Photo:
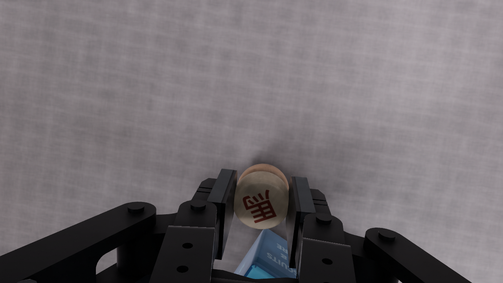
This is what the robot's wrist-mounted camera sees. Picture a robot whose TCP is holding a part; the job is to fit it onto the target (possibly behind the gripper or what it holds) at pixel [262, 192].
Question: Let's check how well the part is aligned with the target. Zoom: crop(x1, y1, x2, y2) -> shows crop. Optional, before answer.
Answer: crop(200, 140, 310, 250)
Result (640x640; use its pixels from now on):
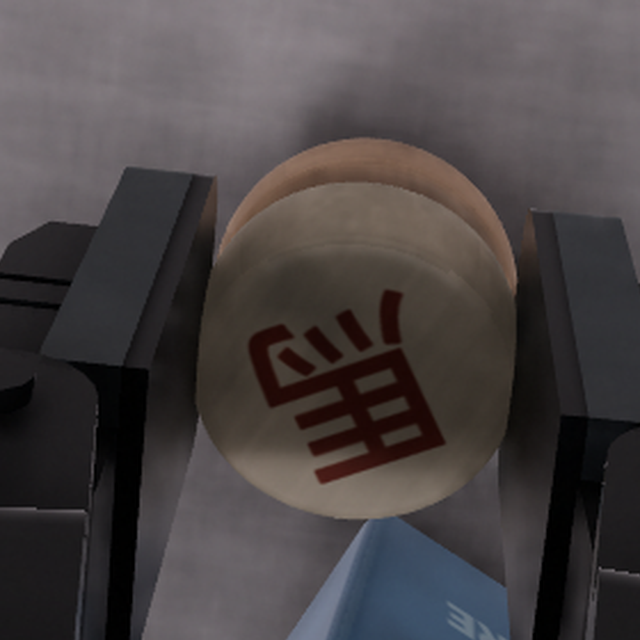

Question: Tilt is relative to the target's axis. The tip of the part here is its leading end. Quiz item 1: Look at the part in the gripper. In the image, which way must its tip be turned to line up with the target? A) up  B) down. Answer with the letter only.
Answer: B

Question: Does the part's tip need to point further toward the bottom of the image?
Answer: Yes

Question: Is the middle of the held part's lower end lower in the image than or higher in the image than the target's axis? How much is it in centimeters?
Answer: higher, 0.05 cm

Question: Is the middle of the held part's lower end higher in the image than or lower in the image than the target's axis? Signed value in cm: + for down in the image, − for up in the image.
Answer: -0.05

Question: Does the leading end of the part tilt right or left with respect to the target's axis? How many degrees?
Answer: right, 1.0°

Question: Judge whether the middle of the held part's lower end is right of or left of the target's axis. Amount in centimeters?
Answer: left, 0.01 cm
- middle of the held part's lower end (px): (359, 316)
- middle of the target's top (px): (363, 306)
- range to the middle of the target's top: 17.2 cm
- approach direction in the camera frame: [0.06, -0.12, 0.99]
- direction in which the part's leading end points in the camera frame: [0.08, -0.36, 0.93]

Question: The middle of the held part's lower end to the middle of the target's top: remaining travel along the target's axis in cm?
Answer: Hard to tell from nearly end-on: roughly 0.00 to 1.40 cm. A look from the side would help.
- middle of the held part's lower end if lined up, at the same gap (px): (361, 323)
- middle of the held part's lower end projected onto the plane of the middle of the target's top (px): (361, 300)
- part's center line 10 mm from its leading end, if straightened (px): (355, 351)
